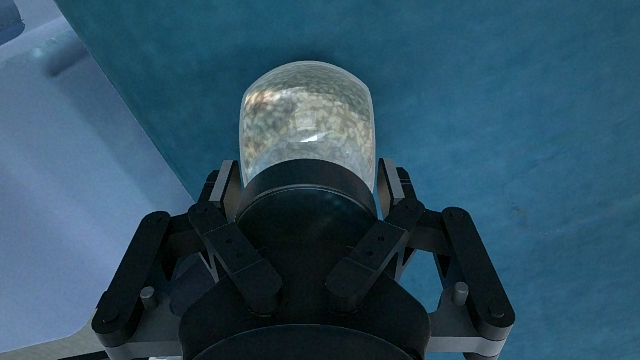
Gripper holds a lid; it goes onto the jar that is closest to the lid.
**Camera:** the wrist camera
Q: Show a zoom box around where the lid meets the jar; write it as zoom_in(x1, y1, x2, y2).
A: zoom_in(220, 70, 470, 320)
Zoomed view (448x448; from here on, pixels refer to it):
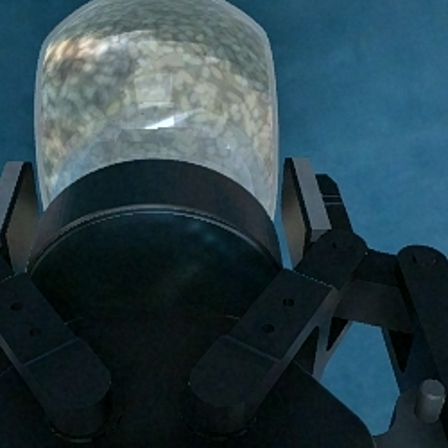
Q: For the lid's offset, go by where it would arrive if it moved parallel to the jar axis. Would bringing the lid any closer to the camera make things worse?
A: No
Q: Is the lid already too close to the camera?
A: No
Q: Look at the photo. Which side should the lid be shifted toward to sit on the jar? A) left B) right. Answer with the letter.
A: B
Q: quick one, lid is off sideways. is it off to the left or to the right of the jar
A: to the left
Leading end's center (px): (156, 260)
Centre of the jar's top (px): (160, 247)
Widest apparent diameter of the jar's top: 226 px
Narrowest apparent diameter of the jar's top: 173 px
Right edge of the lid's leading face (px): (279, 262)
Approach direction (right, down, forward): [-0.02, -0.59, 0.81]
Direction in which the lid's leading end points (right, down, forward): [-0.01, -0.59, 0.81]
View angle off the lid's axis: 41 degrees
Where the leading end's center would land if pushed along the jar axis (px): (156, 254)
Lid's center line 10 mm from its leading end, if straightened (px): (156, 286)
